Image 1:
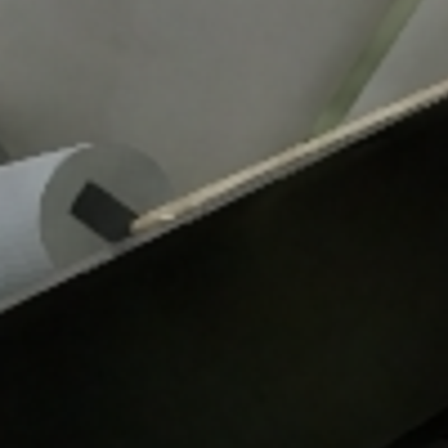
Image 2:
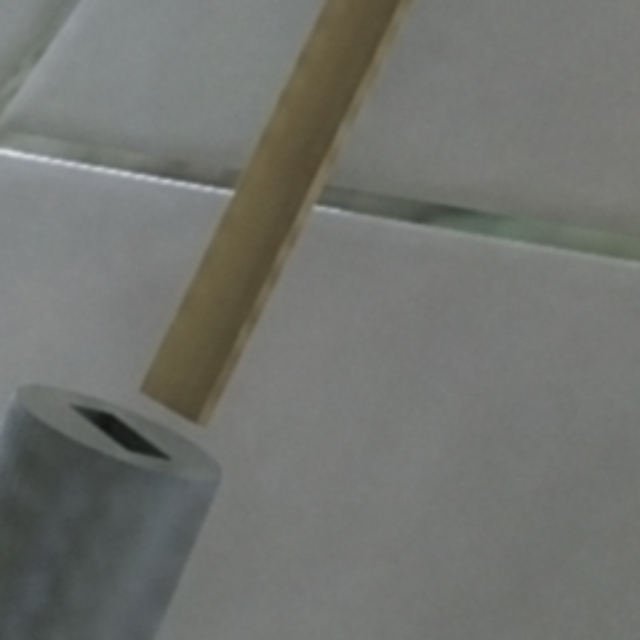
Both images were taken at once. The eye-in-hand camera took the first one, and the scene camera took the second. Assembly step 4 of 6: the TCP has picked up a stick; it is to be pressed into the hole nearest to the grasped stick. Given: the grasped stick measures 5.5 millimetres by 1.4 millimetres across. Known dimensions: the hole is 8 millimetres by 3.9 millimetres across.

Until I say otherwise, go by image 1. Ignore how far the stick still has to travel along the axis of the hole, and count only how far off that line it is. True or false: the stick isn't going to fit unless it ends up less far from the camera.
True
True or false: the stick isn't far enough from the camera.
False
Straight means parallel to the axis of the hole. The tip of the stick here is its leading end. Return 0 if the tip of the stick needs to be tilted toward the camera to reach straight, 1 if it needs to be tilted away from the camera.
1
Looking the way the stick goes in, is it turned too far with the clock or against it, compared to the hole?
Against it
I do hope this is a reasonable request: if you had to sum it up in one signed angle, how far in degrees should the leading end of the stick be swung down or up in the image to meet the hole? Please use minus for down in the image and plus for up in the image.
+7°
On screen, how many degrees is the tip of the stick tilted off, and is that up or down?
7°, down
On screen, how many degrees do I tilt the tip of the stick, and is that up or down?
7°, up
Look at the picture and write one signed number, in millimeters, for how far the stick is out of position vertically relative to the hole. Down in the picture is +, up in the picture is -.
+2.4 mm
